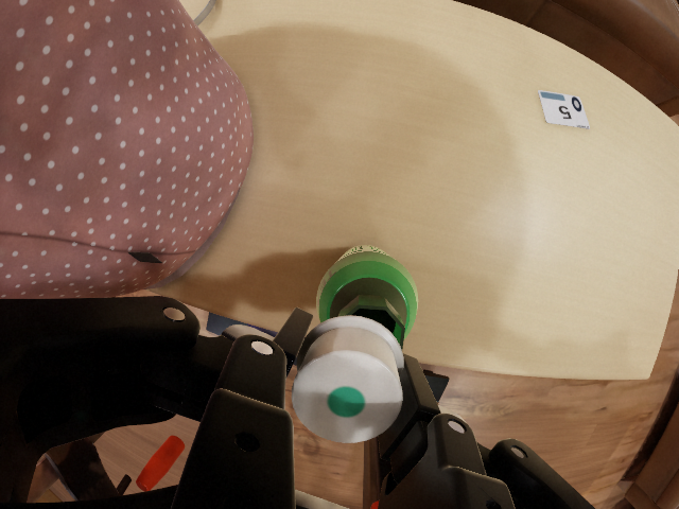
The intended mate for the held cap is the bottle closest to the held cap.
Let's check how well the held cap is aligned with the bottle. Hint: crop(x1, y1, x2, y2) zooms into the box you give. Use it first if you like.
crop(240, 250, 440, 450)
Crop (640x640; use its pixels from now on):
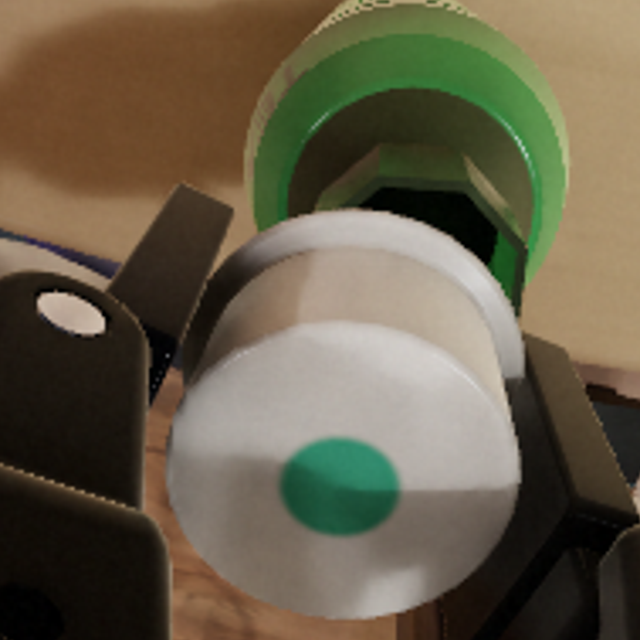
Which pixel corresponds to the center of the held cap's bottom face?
[352, 370]
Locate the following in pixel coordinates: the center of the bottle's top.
[416, 283]
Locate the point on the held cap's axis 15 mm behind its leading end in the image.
[344, 439]
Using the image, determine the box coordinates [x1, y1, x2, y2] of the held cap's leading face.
[184, 207, 521, 511]
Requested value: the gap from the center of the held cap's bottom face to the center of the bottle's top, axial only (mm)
19.5
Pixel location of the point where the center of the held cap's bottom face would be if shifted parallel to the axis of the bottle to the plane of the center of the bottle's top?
[359, 305]
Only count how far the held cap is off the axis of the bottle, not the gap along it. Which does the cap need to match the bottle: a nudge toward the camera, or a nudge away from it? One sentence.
It needs a nudge toward the camera.
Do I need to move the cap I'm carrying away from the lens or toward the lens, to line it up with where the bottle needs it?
I need to move it toward the lens.
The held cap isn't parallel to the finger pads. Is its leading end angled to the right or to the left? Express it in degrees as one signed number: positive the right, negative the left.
2
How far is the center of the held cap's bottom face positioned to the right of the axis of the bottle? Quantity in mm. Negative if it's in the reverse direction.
-7.0
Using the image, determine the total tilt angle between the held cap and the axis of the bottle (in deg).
0
